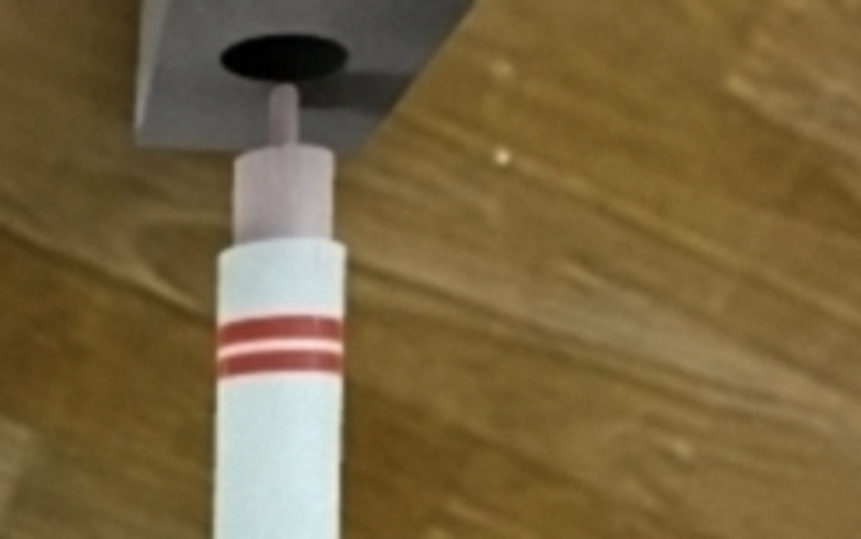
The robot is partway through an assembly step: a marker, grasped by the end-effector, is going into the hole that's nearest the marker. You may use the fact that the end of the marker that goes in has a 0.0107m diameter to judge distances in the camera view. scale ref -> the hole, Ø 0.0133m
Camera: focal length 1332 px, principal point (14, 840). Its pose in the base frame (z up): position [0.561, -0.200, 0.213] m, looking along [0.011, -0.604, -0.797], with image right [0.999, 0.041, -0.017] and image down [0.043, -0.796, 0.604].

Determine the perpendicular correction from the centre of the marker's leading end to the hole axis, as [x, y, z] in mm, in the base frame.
[-1.5, 3.1, 6.4]

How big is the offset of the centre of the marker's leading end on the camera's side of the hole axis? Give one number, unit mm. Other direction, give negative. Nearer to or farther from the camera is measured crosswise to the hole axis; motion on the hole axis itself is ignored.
-7.3

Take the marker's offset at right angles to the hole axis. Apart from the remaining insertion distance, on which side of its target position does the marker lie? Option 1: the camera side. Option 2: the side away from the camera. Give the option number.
2

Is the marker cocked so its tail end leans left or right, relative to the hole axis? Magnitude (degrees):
4° right

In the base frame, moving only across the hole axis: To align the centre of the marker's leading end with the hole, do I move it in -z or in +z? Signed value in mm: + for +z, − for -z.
6.4

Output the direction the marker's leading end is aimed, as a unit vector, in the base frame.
[-0.06, 0.90, -0.43]

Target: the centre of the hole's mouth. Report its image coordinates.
(284, 58)

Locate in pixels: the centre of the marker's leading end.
(284, 83)

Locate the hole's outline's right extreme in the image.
(349, 57)

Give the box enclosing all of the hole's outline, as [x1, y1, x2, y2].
[219, 33, 349, 81]

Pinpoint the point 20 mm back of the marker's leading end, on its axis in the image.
(281, 276)

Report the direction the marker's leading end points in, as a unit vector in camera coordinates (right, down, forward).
[-0.02, -0.98, -0.20]

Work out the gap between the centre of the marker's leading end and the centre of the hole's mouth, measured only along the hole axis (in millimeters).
0.0

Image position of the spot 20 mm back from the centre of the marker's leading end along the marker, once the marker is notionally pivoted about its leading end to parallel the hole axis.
(269, 276)

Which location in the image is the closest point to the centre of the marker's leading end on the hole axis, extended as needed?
(284, 59)

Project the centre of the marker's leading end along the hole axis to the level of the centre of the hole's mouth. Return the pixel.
(284, 83)

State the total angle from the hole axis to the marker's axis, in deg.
4
